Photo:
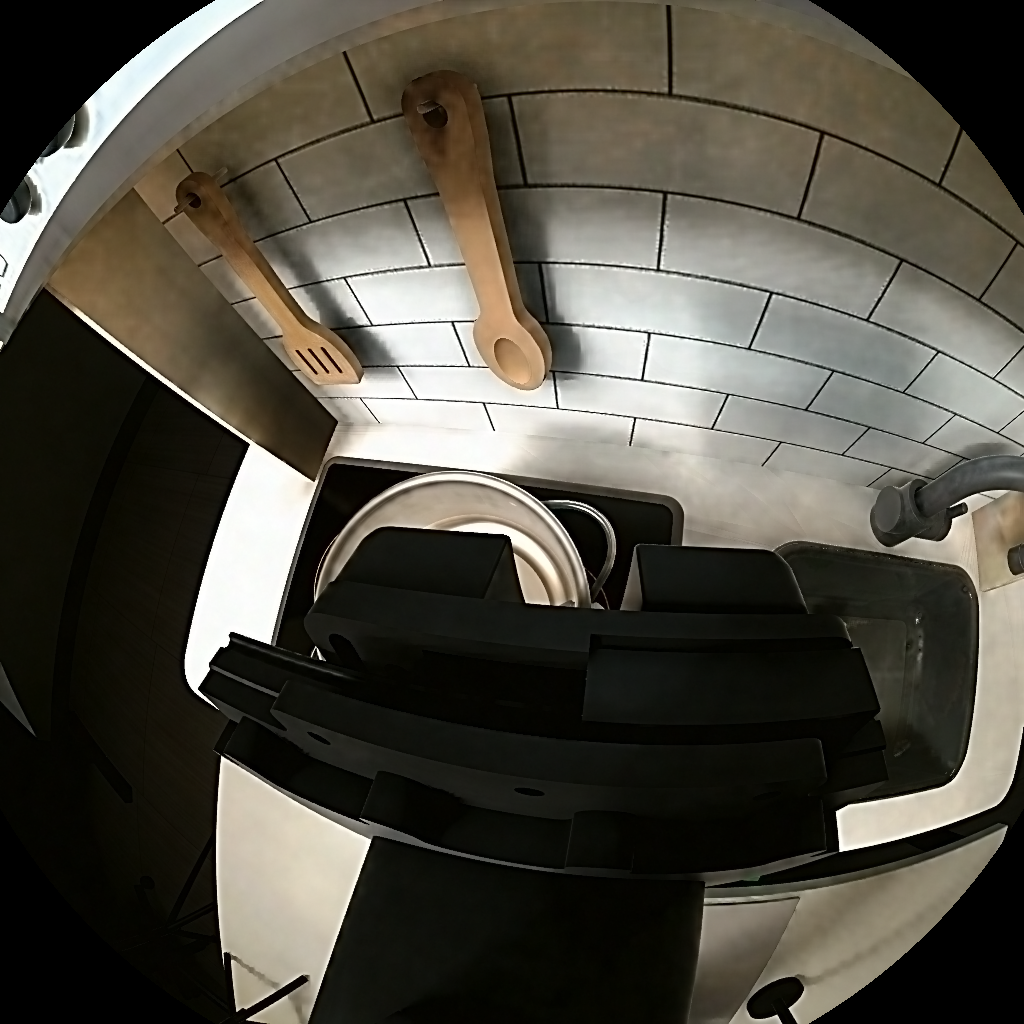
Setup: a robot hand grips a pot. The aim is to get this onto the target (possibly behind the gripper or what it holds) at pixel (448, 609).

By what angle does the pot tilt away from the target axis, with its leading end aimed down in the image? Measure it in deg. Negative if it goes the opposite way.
-1

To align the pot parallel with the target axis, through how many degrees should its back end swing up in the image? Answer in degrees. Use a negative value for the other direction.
1

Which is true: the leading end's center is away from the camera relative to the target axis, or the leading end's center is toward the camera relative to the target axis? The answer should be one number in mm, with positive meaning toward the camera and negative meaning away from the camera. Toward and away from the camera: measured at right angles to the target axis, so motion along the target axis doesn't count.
28.9

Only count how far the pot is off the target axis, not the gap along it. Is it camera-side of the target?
Yes.

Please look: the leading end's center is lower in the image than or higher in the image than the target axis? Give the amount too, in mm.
Lower, 1.6 mm

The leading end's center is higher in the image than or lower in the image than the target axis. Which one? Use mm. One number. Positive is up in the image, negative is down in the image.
-1.6

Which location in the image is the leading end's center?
(470,620)

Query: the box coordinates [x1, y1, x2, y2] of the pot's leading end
[385, 529, 566, 714]

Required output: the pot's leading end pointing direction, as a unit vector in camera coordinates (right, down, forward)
[0.17, 0.33, 0.93]

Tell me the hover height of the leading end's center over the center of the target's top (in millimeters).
42.2 mm

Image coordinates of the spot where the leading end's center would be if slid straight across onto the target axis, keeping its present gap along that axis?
(423,599)

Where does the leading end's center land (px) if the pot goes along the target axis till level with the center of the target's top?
(488,626)
